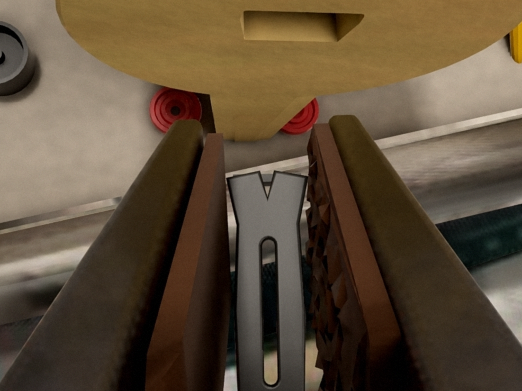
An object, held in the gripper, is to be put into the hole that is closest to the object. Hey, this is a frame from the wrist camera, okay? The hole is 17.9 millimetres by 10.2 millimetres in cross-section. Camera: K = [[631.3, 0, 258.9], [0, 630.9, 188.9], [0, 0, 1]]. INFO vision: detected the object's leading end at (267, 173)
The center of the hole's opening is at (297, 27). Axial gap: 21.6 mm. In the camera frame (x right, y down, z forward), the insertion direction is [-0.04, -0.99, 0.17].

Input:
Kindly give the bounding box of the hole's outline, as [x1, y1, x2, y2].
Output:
[240, 10, 362, 41]

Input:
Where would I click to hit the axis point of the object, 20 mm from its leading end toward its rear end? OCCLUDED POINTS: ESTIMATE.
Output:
(269, 310)

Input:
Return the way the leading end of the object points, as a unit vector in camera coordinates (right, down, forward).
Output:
[-0.02, -0.97, 0.22]

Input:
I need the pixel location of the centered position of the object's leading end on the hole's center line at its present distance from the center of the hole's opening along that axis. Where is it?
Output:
(304, 168)

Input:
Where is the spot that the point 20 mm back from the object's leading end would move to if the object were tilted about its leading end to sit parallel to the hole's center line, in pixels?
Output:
(272, 310)

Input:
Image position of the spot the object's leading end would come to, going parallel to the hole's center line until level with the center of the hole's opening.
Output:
(261, 35)

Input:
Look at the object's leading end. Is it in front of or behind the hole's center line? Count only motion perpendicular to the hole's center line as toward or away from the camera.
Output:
Behind

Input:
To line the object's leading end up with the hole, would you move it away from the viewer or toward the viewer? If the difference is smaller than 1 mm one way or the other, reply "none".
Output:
Toward

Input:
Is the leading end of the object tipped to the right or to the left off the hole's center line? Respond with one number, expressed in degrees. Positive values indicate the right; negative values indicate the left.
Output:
1.0

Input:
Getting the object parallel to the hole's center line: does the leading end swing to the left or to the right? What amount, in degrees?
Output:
1.0° left

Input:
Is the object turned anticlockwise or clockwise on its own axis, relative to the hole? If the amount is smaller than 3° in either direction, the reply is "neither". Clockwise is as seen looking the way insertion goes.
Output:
Anticlockwise

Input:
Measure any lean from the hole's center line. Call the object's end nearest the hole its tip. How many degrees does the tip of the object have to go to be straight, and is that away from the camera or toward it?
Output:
3.3°, toward the camera

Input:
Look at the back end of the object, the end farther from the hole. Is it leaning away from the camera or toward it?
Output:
Toward it
